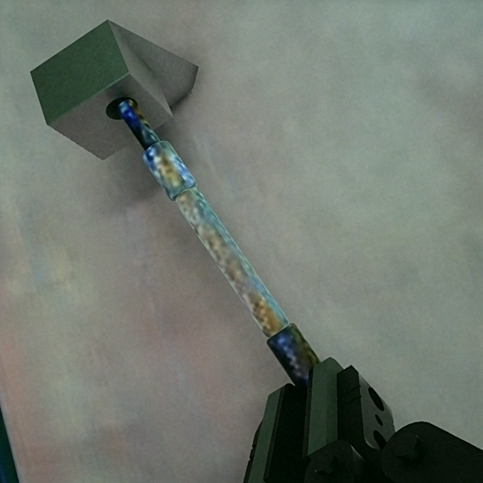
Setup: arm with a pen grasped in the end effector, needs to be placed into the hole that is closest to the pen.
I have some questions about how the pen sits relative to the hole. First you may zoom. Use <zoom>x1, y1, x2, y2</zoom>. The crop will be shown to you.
<zoom>90, 60, 210, 180</zoom>
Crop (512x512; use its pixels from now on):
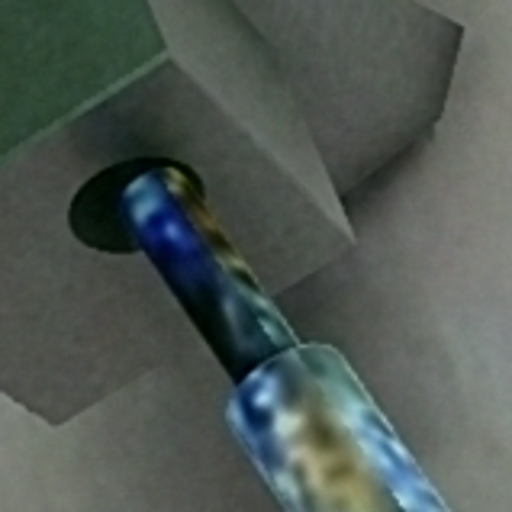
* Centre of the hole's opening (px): (137, 206)
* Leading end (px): (146, 187)
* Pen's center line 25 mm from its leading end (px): (318, 439)
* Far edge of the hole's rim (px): (153, 248)
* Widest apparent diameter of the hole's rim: 141 px
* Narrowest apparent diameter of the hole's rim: 92 px
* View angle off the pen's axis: 61°
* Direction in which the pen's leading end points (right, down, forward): [-0.56, -0.81, 0.15]
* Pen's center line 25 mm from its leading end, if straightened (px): (248, 445)
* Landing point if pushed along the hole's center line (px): (142, 176)

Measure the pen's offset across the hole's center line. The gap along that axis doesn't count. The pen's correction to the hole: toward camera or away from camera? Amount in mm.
Away from camera, 3.2 mm.

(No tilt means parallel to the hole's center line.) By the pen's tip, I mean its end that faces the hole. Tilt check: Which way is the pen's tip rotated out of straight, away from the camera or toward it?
The tip is rotated 9° toward the camera.

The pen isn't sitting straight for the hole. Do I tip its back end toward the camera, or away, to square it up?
Toward

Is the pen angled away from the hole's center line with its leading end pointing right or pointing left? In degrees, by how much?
Left, 12°

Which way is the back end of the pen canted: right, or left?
It's canted right.

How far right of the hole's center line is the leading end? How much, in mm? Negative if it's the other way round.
1.2

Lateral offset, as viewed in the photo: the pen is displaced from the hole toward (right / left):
Right
